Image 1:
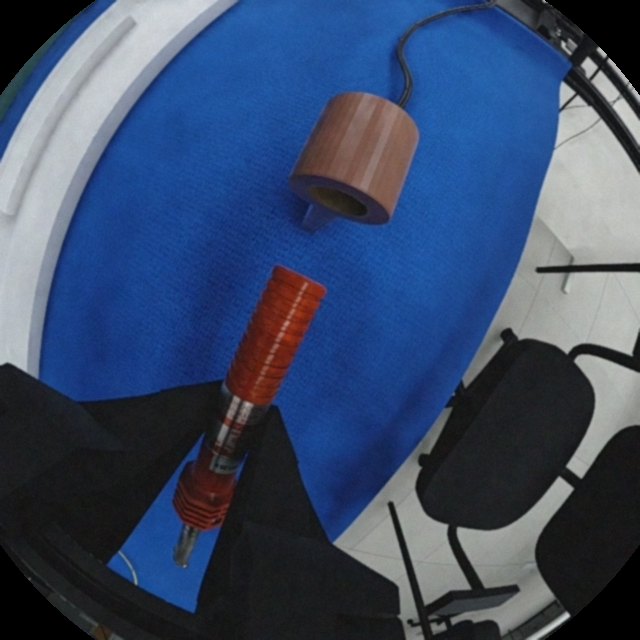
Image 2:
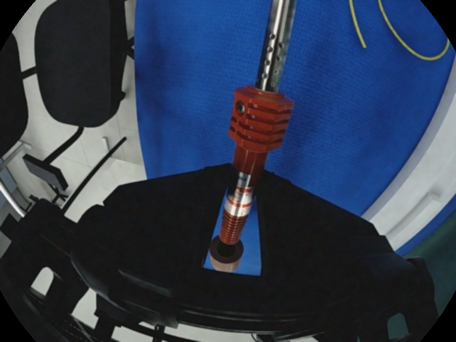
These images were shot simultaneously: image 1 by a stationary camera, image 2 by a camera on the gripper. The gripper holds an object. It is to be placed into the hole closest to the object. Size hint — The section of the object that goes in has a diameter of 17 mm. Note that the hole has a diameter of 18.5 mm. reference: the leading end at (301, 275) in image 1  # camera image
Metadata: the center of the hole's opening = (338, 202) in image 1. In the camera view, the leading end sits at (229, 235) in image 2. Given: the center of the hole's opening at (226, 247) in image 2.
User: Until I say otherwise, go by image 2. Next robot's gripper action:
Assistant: Swing the object's rear end 5° left and 2° toward the camera, pivoting on its leading end. Shift the object 2 mm left. Then slide it straight in.
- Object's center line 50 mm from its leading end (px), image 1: (238, 413)
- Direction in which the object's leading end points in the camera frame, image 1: [0.44, -0.88, -0.15]
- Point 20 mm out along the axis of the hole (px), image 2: (227, 238)
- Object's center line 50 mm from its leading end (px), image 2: (240, 194)
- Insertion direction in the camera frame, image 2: [-0.03, 0.76, 0.65]
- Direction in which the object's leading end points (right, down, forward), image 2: [-0.13, 0.77, 0.62]
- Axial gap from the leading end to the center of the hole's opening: 24 mm
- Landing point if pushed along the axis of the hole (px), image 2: (228, 248)
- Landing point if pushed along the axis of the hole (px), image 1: (332, 199)
